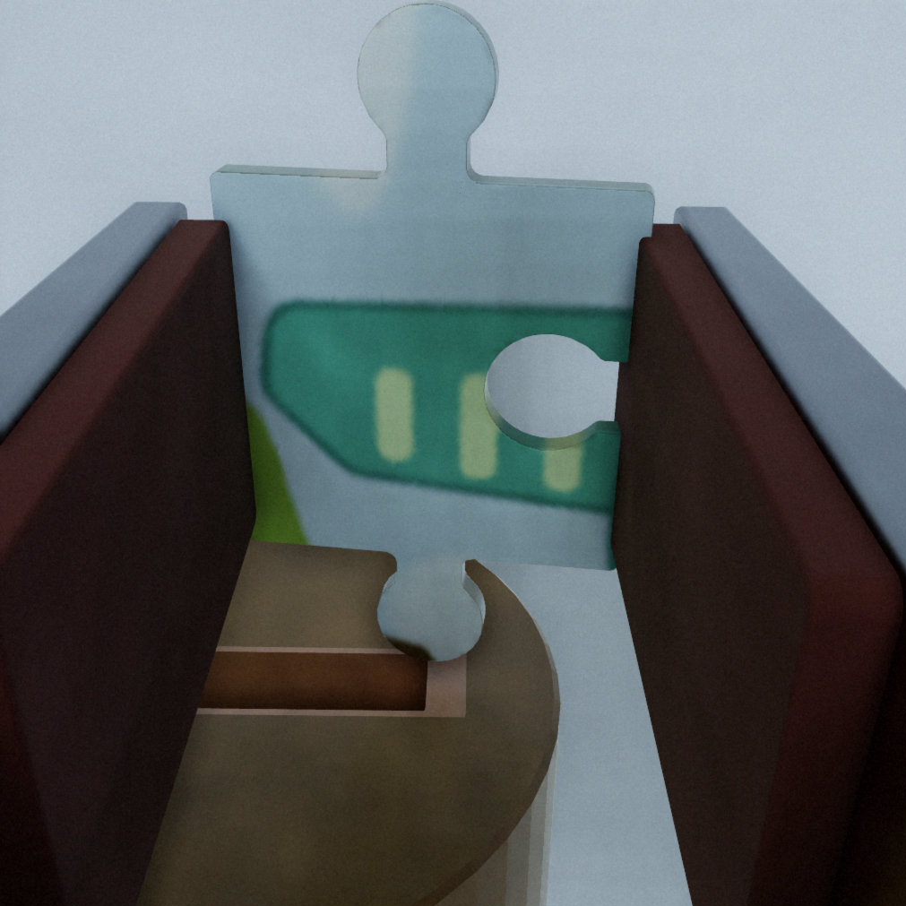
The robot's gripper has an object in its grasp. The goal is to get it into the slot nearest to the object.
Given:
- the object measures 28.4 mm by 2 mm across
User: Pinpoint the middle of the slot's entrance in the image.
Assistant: (223, 679)
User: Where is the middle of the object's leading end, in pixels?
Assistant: (431, 653)
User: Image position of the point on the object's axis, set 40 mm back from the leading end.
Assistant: (428, 156)
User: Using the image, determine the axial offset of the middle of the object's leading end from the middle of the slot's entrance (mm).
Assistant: 2.4 mm
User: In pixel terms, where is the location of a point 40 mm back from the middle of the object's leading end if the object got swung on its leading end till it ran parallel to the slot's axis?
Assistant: (426, 157)
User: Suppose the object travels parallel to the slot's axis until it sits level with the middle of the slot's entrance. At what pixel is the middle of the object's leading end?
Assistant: (431, 676)
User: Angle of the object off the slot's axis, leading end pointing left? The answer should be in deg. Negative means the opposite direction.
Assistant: 0
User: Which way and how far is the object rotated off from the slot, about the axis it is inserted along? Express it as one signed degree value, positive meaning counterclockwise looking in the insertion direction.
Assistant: -7°
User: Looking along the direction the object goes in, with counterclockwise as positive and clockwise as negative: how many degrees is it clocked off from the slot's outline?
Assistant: -7°
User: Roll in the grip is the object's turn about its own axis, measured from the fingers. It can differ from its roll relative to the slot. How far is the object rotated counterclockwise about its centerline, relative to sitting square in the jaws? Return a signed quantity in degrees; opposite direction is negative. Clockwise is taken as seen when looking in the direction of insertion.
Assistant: -8
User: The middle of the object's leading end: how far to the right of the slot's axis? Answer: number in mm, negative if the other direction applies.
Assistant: +16.9
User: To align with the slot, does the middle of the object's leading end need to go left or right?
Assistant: Left
